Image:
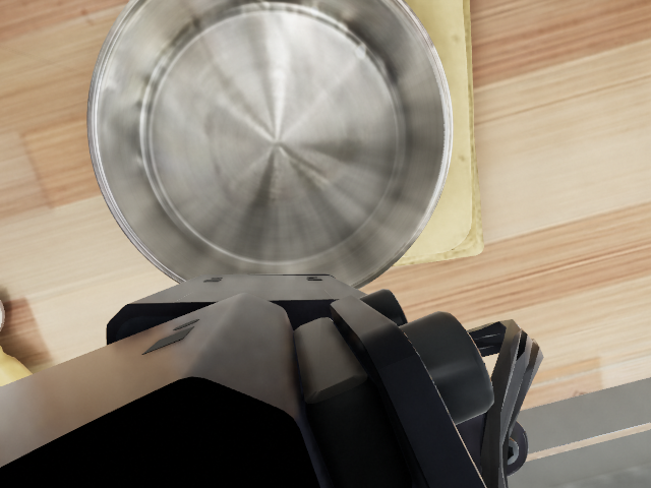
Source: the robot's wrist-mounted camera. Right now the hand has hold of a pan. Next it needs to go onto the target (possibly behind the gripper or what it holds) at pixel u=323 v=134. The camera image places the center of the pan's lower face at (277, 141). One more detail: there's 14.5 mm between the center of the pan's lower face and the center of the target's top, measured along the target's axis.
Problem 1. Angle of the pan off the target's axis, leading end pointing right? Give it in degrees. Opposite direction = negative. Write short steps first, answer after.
Leading end at (277, 141)
30 mm back along its center line: (275, 134)
If it were straight, that would be at (269, 146)
The difference has a component of 6.9 px right
At about 3.63 px/mm, that's 6.9 / 3.63 = 1.9 mm
Its tail end leans asin(1.9 / 30) = 4° that way, so its leading end points left
Answer: -4
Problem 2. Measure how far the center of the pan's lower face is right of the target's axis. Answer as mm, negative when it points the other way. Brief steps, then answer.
Leading end at (277, 141), target at (323, 134)
Gap along the axis ≈ 14.5 mm
Pushed straight on, it lands at (280, 139)
Its miss has a component of 43.3 px left
Scale that way ≈ 2.73 px/mm
Offset = 43.3 / 2.73 = 15.9 mm
Answer: -15.9
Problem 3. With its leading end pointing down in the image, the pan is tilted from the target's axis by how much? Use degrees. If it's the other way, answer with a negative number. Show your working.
Leading end at (277, 141)
30 mm back along its center line: (275, 134)
If it were straight, that would be at (269, 146)
The difference has a component of 11.5 px up in the image
At about 3.7 px/mm, that's 11.5 / 3.7 = 3.1 mm
Its tail end leans asin(3.1 / 30) = 6° that way, so its leading end points down in the image
Answer: 6
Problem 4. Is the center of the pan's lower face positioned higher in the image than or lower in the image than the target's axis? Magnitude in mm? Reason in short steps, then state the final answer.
Leading end at (277, 141), target at (323, 134)
Gap along the axis ≈ 14.5 mm
Pushed straight on, it lands at (280, 139)
Its miss has a component of 4.4 px down in the image
Scale that way ≈ 2.8 px/mm
Offset = 4.4 / 2.8 = 1.6 mm
Answer: lower, 1.6 mm
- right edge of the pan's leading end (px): (407, 141)
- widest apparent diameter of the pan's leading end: 272 px
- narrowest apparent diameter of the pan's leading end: 264 px
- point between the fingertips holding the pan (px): (273, 373)
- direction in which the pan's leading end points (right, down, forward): [-0.08, -0.15, 0.99]
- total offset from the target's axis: 15.9 mm
